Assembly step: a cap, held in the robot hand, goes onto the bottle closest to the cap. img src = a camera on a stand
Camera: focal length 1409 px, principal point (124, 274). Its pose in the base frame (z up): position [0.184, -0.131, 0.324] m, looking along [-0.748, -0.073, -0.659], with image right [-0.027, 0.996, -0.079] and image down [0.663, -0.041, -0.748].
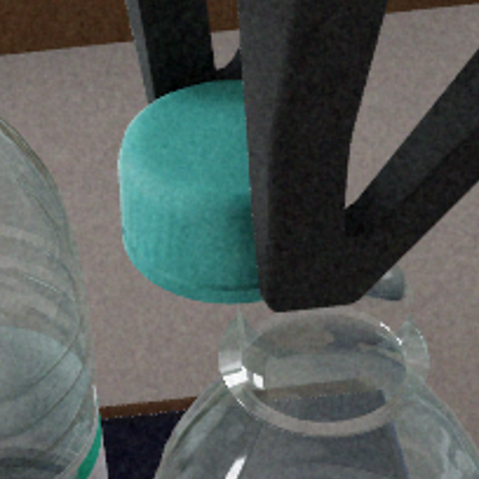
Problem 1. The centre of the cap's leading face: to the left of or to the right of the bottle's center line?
Left

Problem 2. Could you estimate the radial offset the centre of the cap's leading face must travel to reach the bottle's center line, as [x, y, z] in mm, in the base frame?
[1.1, 13.1, 0.0]

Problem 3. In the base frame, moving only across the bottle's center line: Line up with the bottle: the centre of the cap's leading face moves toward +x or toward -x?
+x

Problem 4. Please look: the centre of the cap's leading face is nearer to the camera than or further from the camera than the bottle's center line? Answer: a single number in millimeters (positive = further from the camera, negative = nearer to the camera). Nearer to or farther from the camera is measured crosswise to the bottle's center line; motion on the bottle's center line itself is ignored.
0.5

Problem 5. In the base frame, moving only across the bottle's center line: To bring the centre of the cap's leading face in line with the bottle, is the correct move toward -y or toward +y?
+y

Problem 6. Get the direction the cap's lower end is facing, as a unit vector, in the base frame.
[-0.01, -0.01, -1.00]

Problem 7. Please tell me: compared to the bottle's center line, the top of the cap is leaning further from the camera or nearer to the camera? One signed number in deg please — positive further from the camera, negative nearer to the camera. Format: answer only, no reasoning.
0

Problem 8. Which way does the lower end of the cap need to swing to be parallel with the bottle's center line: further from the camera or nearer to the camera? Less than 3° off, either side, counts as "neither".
neither
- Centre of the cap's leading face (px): (232, 230)
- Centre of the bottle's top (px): (322, 352)
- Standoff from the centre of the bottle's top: 24.2 mm
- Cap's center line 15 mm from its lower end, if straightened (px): (229, 145)
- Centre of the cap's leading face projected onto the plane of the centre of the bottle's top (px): (236, 350)
